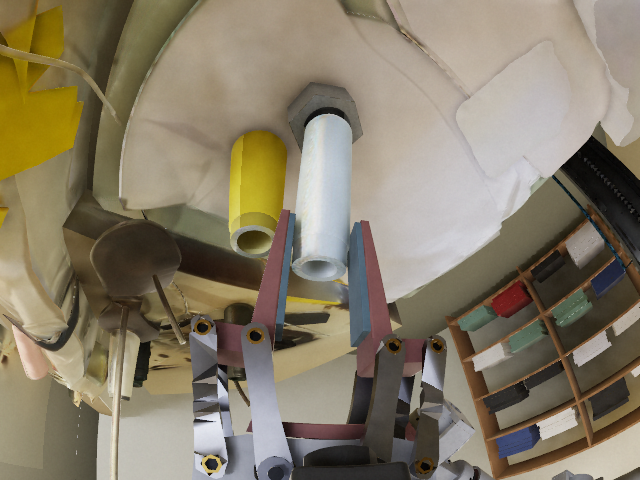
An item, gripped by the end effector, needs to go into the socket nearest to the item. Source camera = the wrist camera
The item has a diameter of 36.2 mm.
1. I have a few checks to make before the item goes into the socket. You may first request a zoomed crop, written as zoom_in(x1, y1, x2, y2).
zoom_in(240, 60, 460, 280)
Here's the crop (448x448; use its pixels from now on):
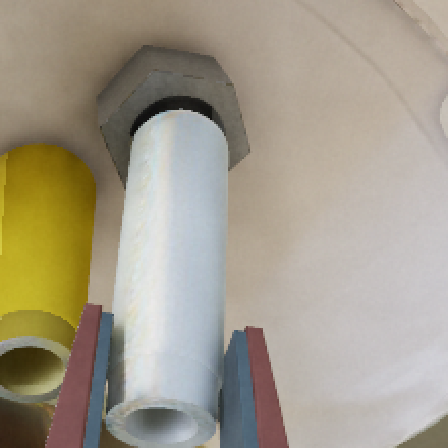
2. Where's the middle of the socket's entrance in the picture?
(177, 139)
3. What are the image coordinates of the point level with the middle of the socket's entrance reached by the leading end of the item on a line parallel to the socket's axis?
(178, 141)
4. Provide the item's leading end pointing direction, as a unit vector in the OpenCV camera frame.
[0.06, -0.82, 0.56]
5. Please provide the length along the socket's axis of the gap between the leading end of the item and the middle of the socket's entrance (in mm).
4.9 mm
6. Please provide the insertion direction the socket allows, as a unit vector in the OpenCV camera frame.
[-0.13, -0.74, 0.66]
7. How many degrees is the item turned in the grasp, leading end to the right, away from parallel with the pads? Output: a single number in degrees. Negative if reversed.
1
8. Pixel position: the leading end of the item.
(180, 146)
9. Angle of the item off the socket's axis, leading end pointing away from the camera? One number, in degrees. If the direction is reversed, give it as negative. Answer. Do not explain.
-4
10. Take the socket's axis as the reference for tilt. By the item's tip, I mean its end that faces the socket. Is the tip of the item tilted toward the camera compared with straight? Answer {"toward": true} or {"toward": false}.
{"toward": true}
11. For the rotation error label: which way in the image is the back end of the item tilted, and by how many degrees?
Left, 13°
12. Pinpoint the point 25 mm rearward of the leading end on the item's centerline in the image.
(177, 185)
